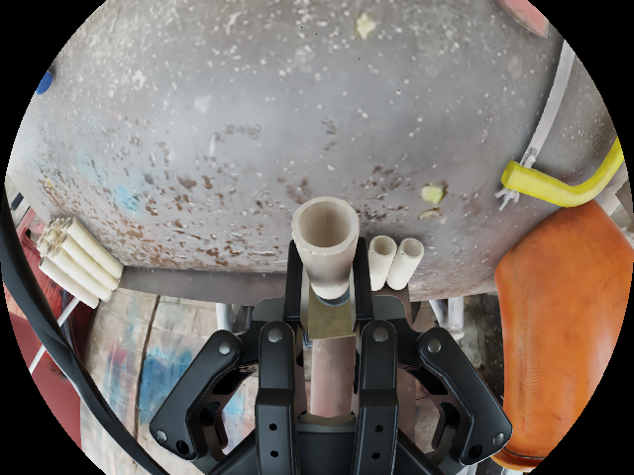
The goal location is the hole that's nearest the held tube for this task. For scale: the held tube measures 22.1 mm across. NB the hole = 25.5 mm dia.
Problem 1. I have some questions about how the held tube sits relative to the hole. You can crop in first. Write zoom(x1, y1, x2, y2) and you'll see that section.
zoom(280, 190, 420, 330)
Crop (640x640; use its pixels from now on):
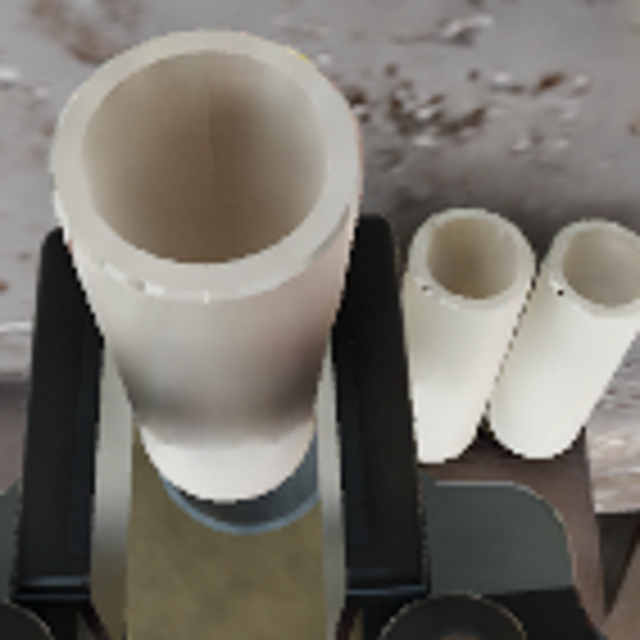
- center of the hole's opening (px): (246, 441)
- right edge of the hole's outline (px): (332, 438)
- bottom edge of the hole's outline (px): (248, 526)
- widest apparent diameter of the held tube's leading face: 174 px
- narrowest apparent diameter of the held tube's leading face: 164 px
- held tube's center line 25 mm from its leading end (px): (221, 348)
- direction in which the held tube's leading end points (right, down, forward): [0.08, 0.47, 0.88]
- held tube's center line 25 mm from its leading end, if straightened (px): (220, 372)
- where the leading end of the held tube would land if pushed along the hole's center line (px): (231, 445)

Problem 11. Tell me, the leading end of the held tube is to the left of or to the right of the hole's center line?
left

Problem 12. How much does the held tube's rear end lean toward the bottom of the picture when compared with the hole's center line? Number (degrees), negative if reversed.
-6

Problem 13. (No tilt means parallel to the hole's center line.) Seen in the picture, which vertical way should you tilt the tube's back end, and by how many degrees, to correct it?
Down, 6°
